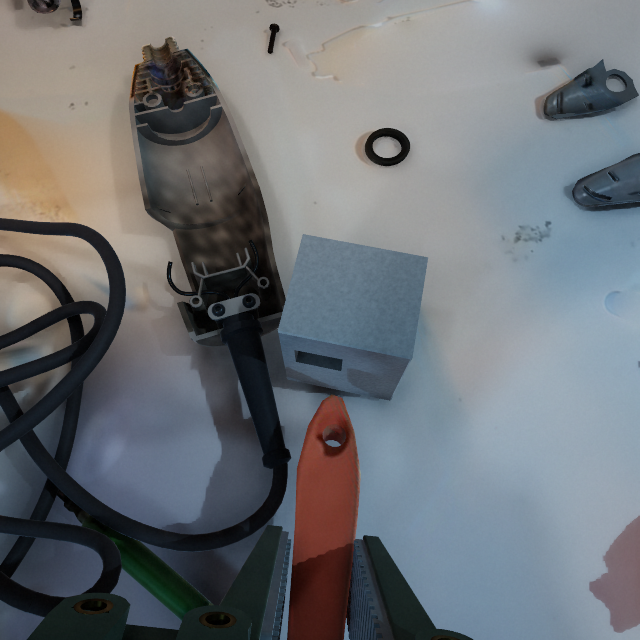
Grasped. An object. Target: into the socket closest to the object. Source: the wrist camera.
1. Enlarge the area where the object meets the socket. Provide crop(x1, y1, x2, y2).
crop(240, 260, 490, 510)
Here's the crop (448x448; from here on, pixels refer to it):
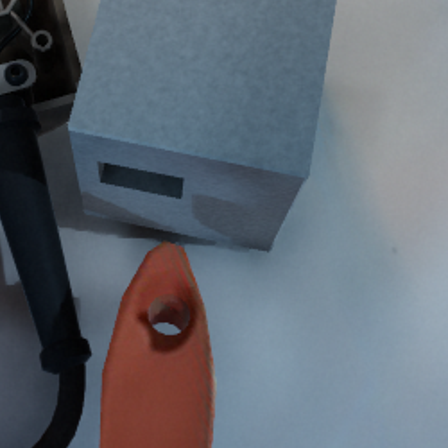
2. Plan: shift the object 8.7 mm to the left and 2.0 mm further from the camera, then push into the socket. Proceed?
Not yet. Tilt the object's back end 4° to the left and 15° further from the camera, pivoting on its leading end. Then make that move, and guide it straight in.
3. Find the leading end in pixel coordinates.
[168, 256]
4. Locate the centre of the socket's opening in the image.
[140, 180]
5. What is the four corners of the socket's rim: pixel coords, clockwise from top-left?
[97, 160], [184, 178], [181, 199], [99, 182]
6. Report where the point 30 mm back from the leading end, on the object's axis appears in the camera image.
[150, 405]
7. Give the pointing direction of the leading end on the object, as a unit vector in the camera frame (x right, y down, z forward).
[0.12, -0.80, 0.59]
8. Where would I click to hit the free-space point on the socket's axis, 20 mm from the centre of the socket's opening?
[119, 275]
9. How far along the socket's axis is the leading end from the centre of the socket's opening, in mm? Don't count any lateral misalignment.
14.7 mm
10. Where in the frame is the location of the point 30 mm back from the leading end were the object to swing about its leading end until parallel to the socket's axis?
[136, 412]
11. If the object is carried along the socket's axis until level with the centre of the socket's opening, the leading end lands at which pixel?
[183, 186]
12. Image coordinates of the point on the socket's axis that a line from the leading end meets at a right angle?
[125, 249]
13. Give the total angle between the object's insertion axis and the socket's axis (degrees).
15°
